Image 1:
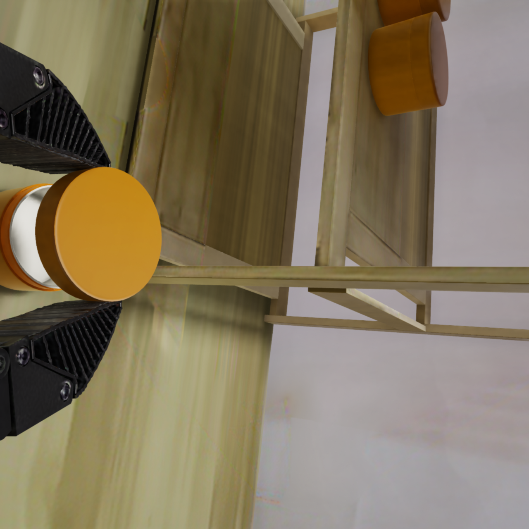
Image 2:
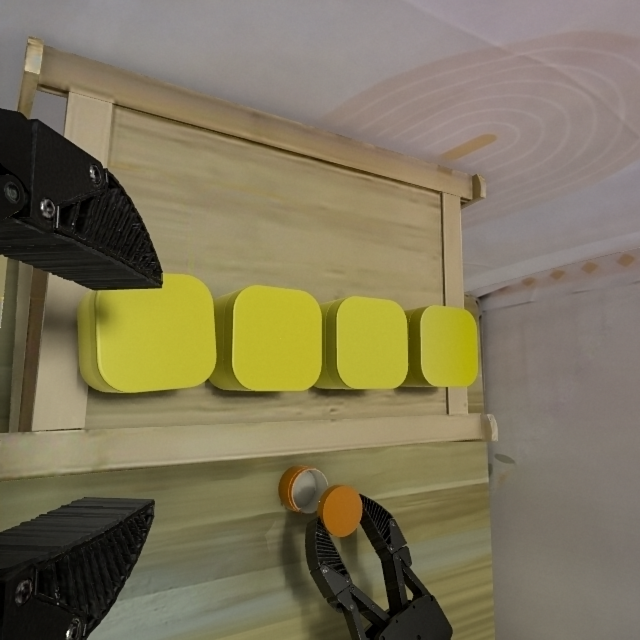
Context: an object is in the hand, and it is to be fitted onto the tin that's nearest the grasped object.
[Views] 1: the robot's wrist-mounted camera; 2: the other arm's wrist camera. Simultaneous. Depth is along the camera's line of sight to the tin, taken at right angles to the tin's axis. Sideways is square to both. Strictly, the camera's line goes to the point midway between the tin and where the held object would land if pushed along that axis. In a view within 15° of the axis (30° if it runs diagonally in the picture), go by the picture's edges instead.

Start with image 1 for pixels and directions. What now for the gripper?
Shift the object 0.7 mm up in the image and 14.8 mm farther from the camera. Then push it straight on.

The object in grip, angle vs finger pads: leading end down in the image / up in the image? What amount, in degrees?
0 degrees
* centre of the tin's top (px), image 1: (60, 237)
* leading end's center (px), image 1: (96, 235)
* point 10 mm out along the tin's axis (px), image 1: (73, 235)
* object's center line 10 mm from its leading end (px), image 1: (113, 234)
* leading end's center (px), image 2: (337, 509)
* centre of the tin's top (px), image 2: (310, 491)
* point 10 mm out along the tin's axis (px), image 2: (315, 492)
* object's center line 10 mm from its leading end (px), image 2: (342, 511)
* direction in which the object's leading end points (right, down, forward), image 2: [-0.56, 0.12, 0.82]
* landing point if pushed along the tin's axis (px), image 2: (315, 502)
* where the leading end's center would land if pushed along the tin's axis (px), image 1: (31, 241)

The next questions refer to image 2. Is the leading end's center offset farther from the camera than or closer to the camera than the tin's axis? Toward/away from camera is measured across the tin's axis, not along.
farther

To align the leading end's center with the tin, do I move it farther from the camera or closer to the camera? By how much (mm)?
10.0 mm closer
